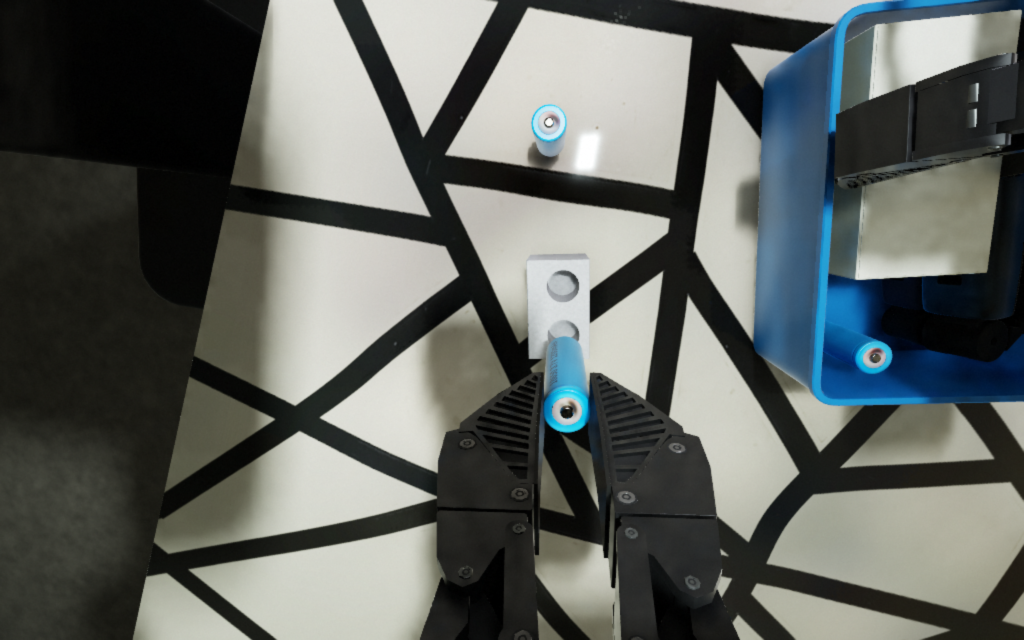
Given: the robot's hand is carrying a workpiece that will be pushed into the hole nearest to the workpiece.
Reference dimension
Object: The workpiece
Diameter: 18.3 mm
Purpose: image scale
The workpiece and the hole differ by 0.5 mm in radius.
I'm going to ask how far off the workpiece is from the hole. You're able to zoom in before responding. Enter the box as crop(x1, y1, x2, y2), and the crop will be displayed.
crop(490, 270, 650, 430)
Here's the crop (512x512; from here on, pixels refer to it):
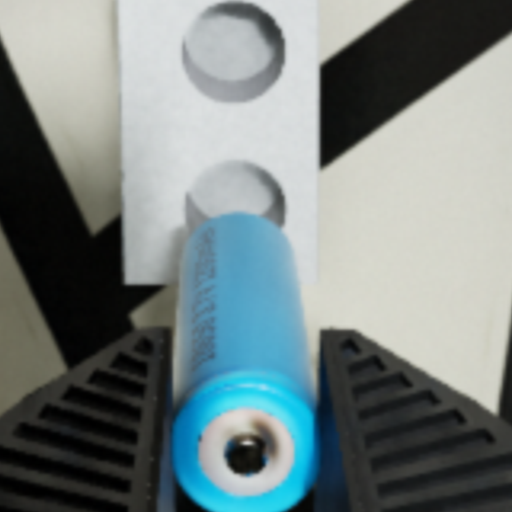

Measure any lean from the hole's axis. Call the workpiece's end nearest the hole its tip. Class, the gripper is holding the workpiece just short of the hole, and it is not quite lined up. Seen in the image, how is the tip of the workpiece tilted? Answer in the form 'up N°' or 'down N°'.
up 3°

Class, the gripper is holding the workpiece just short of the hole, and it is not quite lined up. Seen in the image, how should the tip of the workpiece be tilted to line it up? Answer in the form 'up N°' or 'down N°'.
down 3°

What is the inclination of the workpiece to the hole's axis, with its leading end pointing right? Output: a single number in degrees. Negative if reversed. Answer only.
0

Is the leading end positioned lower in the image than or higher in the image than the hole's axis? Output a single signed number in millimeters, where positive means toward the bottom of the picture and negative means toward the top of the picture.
-3
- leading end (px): (238, 265)
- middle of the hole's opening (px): (235, 209)
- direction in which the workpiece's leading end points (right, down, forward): [0.09, -0.27, 0.96]
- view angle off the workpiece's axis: 19°

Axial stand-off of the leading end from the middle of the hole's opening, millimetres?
Hard to tell from nearly end-on: about 40 to 71 mm. A look from the side would settle it.
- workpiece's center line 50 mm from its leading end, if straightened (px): (244, 372)
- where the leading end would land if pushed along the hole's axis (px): (234, 195)
